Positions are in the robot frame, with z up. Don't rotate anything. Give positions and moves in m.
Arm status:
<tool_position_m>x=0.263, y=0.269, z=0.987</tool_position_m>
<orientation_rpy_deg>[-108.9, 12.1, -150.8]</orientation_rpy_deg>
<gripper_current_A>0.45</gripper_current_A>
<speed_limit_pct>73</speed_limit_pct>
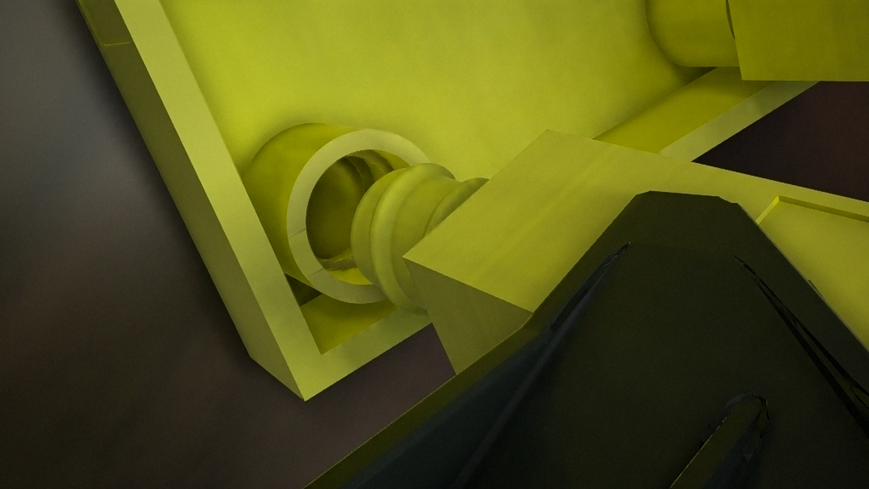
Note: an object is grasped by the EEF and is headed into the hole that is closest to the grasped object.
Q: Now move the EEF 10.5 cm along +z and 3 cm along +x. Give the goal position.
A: x=0.293, y=0.269, z=1.092

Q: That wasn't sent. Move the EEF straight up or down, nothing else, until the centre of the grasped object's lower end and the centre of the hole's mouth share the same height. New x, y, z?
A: x=0.263, y=0.269, z=0.970
